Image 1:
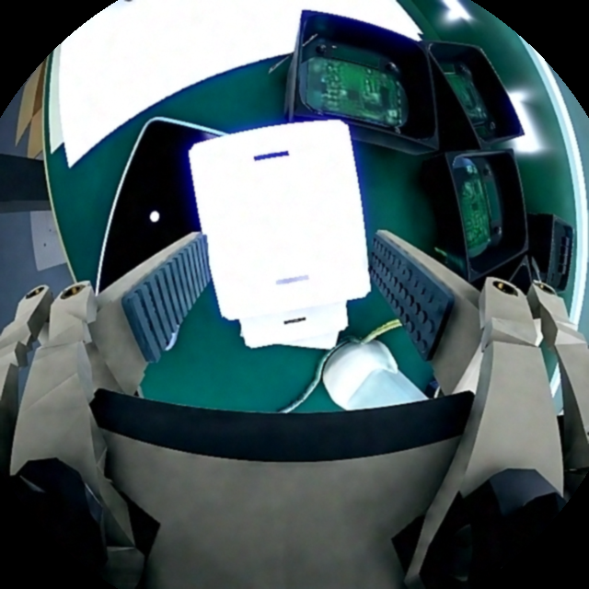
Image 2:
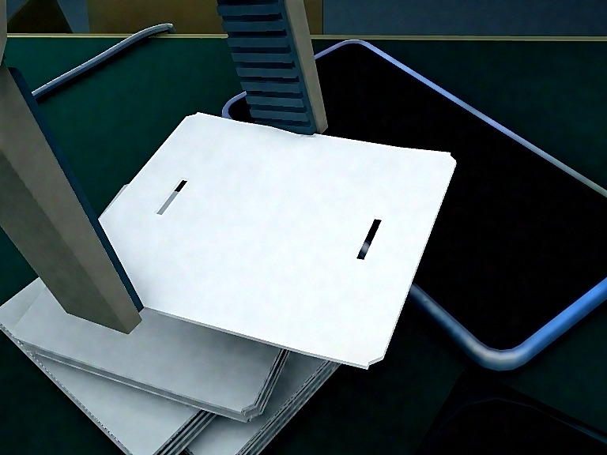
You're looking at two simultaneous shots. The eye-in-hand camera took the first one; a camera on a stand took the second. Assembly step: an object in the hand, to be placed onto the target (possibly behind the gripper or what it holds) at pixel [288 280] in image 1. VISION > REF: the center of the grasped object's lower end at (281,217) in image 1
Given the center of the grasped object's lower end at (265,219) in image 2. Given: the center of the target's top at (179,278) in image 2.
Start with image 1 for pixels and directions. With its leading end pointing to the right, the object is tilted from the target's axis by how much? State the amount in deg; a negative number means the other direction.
3.3

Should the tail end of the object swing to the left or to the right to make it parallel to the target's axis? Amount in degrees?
3.3° right

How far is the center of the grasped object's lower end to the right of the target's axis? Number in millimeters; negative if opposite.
-5.6

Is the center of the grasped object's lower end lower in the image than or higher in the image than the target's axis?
higher

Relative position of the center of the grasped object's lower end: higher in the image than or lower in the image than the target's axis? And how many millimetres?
34.7 mm higher

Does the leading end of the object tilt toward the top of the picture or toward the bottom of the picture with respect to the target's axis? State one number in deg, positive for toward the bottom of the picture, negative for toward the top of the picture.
-0.7
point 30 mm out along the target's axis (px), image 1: (294,295)
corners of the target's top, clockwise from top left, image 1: (217,224), (335,204), (348,329), (246,349)
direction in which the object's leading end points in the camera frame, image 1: [-0.06, -0.30, 0.95]
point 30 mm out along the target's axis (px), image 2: (149,209)
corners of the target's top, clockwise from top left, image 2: (128,179), (340,224), (249,417), (6,336)
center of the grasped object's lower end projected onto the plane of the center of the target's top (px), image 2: (287,307)
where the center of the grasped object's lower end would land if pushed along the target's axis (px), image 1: (277,219)
